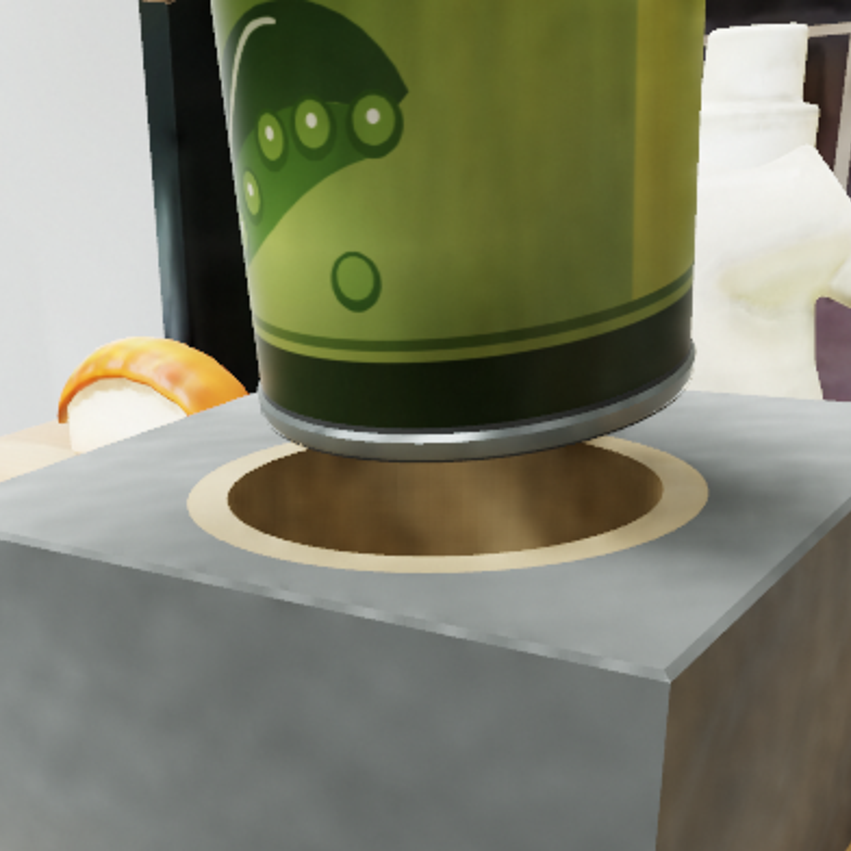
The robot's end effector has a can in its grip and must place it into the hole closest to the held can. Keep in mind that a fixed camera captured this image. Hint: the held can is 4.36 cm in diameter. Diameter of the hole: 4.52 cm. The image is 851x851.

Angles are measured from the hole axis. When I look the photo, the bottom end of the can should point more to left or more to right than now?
left
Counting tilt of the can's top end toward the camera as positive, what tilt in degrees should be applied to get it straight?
-7°
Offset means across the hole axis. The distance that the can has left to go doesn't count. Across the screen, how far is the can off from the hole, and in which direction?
3 mm to the right
